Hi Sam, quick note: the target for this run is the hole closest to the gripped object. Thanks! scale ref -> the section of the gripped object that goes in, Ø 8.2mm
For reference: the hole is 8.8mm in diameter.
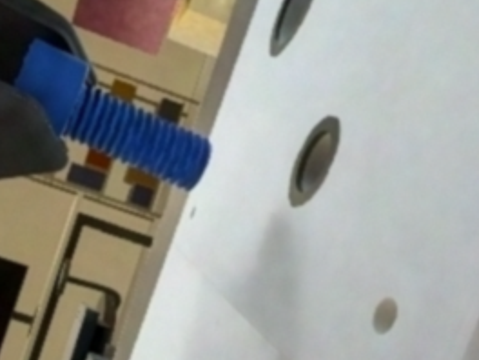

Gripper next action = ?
Swing the gripped object's back end 4.8° toward the bottom of the picture and 5.9° further from the camera, pivoting on its leading end. Shift the gripped object 0.0059 m toward the top of the picture and 0.0067 m nearer to the camera. Then push it straight in.

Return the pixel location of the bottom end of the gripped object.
[199, 166]

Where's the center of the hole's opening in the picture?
[312, 161]

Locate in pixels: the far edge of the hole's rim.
[301, 158]

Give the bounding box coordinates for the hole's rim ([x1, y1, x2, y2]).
[295, 129, 330, 192]

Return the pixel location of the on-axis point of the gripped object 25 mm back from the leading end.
[38, 93]

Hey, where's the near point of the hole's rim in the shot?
[325, 164]

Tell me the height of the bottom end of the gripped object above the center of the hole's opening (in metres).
0.0130 m

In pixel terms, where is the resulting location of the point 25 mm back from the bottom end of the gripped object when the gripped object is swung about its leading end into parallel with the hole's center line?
[34, 107]

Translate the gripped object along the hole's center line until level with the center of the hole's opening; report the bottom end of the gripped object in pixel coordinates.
[280, 195]

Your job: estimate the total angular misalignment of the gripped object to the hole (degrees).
7.6°
